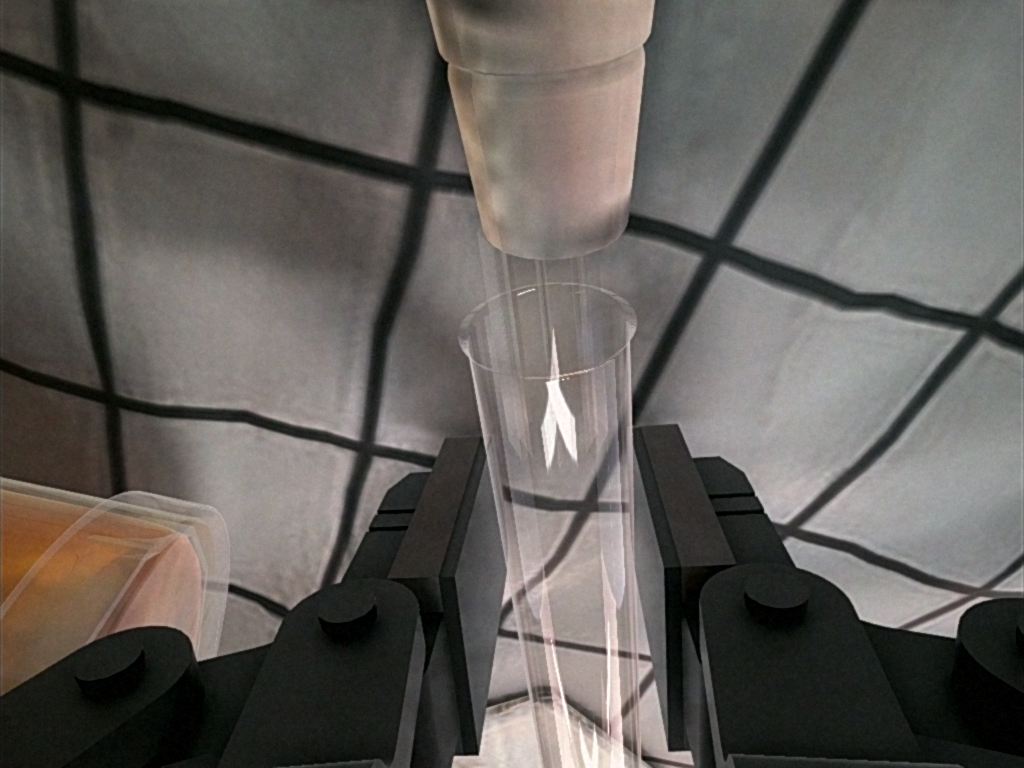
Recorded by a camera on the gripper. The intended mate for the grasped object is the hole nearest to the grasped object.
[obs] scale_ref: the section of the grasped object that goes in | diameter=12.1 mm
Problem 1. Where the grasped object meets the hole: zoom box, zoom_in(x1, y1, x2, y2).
zoom_in(290, 170, 730, 610)
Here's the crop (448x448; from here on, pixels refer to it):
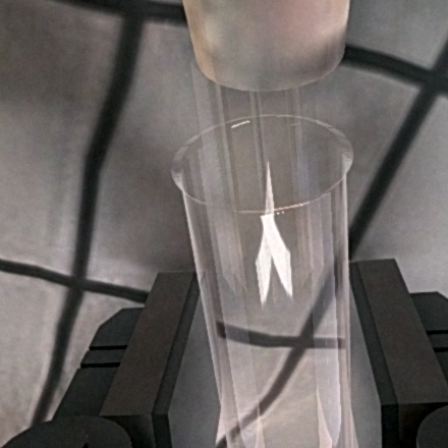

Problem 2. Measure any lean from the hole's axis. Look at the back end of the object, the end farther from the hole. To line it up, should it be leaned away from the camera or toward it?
Away

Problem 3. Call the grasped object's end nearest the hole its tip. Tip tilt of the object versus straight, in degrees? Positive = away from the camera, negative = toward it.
+4.9°

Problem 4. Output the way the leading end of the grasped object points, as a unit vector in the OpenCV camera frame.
[-0.11, -0.81, -0.57]

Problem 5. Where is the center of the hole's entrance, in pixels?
(269, 55)

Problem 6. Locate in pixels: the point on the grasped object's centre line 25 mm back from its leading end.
(270, 243)

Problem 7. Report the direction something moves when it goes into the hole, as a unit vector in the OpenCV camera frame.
[-0.09, -0.76, -0.64]

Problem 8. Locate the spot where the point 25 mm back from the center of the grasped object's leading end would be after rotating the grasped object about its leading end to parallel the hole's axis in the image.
(265, 233)

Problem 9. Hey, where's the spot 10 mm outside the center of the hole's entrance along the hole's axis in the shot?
(275, 137)

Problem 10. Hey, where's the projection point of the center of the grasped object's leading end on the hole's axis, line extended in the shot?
(270, 68)

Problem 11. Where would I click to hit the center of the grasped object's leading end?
(251, 55)

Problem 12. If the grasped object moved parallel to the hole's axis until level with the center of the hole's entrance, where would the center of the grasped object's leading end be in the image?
(250, 43)

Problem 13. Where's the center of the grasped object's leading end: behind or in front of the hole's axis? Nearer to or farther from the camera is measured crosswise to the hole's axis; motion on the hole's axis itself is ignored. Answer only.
Behind

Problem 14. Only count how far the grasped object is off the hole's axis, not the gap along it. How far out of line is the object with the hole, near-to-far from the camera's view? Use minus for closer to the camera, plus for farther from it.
+3.0 mm

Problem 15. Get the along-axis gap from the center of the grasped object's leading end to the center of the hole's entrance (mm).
1.4 mm
